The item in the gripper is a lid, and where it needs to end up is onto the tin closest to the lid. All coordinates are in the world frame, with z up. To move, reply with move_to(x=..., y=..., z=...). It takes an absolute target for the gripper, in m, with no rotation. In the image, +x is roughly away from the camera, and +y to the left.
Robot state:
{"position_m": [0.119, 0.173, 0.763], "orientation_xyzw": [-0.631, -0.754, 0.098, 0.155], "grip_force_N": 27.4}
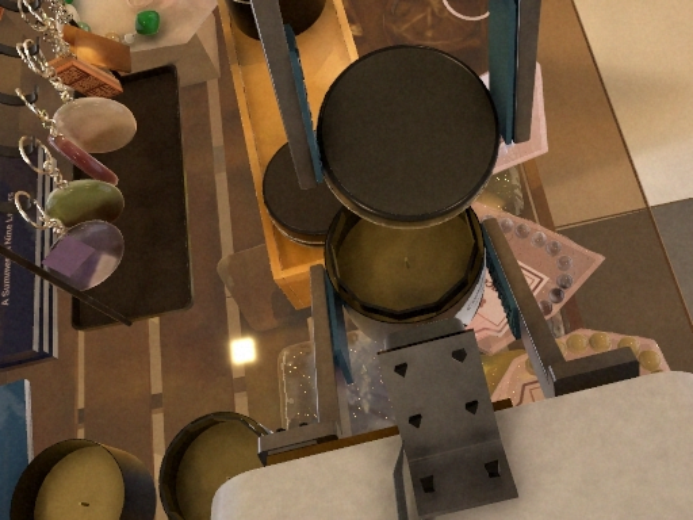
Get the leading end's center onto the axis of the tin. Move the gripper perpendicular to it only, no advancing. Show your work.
Now at [0.119, 0.173, 0.763]
Move by [-0.027, 0.008, 0.000]
x: 0.119 - 0.027 = 0.092
y: 0.173 + 0.008 = 0.181
z: 0.763 + 0.000 = 0.763
Answer: move_to(x=0.092, y=0.181, z=0.763)
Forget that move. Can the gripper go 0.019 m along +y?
move_to(x=0.119, y=0.192, z=0.763)
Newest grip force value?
27.4 N
